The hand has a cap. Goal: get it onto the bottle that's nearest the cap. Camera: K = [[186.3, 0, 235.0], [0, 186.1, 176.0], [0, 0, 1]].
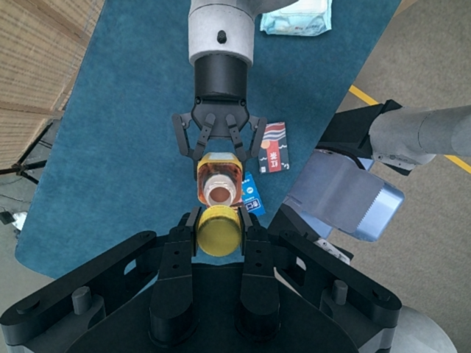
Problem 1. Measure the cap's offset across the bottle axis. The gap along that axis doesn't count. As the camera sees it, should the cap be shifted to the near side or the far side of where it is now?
the near side

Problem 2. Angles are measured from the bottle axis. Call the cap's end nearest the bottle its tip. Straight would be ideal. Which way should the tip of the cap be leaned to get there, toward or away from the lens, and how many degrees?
Away from the lens, 4°

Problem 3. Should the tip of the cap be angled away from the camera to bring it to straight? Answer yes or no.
yes

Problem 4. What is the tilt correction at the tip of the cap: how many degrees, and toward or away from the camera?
4° away from the camera
